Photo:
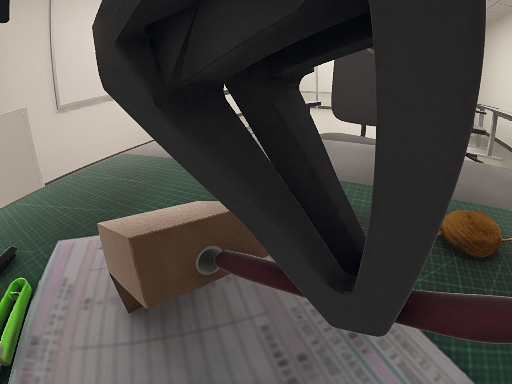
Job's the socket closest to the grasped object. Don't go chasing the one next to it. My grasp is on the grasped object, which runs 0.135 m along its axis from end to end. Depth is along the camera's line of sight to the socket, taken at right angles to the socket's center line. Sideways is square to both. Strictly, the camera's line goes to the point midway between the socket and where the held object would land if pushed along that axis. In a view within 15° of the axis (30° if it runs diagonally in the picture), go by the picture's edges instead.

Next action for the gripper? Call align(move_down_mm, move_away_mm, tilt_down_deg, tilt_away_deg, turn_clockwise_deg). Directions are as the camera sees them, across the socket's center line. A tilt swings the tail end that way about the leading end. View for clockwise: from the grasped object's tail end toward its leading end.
align(1.8, -1.8, -2, -1, 0)
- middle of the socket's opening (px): (210, 260)
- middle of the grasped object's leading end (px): (219, 257)
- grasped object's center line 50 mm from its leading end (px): (350, 294)
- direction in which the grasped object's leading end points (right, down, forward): [-0.71, -0.02, 0.70]
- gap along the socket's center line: 2.3 mm
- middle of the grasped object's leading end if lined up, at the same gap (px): (214, 261)
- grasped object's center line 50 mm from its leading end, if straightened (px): (349, 287)
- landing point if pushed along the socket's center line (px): (215, 256)
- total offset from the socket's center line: 2.6 mm
